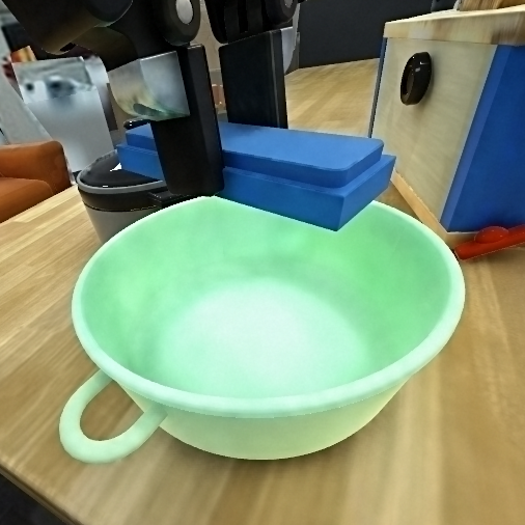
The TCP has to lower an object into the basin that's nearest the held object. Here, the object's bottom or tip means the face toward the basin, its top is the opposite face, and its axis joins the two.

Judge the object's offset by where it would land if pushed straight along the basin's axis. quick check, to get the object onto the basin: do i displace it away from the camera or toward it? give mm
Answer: away from the camera, 5 mm
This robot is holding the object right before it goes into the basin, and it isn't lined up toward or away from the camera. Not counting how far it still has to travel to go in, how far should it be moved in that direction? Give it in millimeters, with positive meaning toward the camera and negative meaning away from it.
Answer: -5 mm
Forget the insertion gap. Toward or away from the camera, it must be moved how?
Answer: Away from the camera
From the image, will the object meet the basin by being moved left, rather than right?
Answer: No
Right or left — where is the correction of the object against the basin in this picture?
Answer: Right
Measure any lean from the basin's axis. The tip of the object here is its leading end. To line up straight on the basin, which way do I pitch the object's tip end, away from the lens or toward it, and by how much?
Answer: Toward the lens, 2°
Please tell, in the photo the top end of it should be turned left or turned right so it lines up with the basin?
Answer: left
